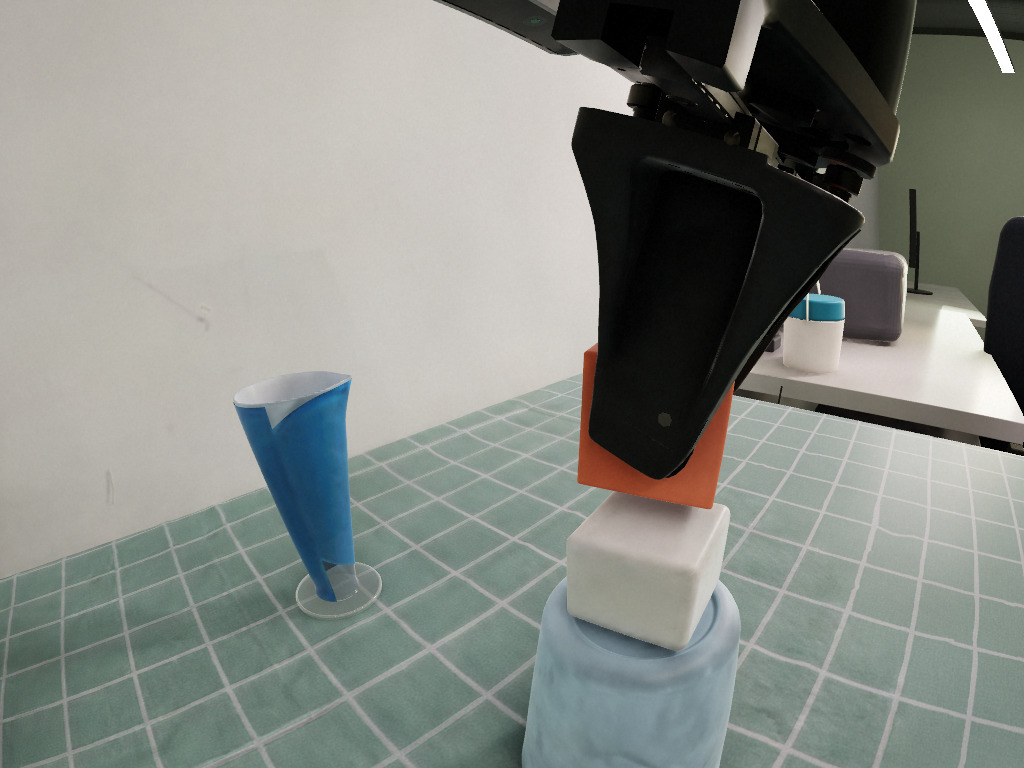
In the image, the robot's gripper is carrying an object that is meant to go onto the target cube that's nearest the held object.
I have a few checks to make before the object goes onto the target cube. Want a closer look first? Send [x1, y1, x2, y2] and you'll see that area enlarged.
[490, 330, 790, 630]
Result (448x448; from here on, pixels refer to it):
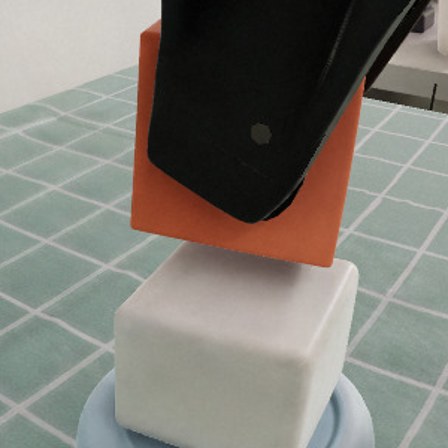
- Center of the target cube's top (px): (244, 284)
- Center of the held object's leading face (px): (247, 205)
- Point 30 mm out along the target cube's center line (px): (254, 118)
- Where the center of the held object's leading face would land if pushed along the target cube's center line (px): (245, 236)
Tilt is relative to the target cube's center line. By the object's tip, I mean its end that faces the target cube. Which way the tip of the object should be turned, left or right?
It should be turned to the right.
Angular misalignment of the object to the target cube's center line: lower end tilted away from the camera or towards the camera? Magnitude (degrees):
Away, 1°
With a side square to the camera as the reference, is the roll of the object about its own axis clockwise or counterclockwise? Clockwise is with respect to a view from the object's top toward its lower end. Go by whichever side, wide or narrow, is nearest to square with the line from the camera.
Clockwise
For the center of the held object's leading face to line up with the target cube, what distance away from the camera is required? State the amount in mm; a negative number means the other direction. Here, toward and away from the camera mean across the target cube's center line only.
-16.6
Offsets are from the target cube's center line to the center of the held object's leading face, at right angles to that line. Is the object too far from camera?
Yes
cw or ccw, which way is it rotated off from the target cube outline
ccw
